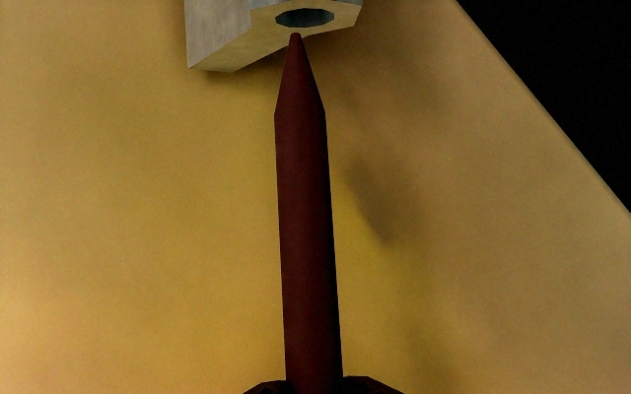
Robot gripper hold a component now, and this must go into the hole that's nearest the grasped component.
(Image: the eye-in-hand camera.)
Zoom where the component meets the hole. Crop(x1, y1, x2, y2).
crop(140, 0, 390, 250)
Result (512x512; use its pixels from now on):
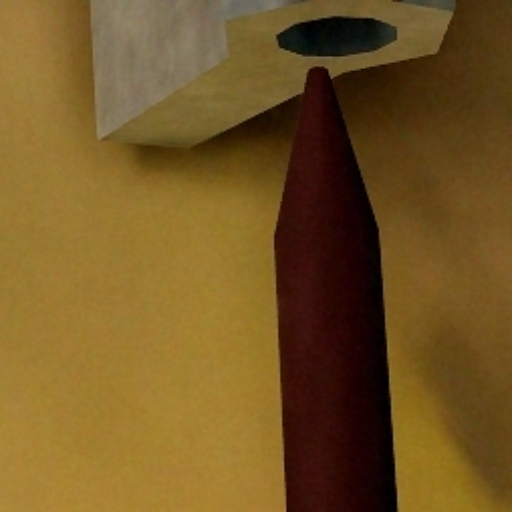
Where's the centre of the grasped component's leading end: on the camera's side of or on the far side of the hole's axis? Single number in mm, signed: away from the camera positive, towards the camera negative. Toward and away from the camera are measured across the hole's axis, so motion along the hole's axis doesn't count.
-5
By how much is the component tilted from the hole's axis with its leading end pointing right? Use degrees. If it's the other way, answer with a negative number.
0
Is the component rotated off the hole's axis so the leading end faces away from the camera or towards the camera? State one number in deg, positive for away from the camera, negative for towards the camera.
12
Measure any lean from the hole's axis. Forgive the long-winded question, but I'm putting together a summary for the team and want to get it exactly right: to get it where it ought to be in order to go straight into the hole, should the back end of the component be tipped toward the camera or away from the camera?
Away
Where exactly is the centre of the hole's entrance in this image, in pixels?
(337, 37)
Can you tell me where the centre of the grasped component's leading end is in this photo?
(317, 71)
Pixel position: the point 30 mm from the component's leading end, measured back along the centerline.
(335, 376)
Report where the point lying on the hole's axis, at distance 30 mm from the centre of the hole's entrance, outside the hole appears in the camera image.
(355, 341)
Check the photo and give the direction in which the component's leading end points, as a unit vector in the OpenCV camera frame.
[-0.06, -0.97, 0.25]
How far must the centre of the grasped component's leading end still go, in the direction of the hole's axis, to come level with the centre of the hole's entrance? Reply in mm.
5 mm
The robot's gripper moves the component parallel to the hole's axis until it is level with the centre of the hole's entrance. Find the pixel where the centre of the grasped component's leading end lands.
(315, 23)
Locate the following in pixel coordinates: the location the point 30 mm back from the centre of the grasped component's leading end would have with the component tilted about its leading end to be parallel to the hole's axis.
(337, 387)
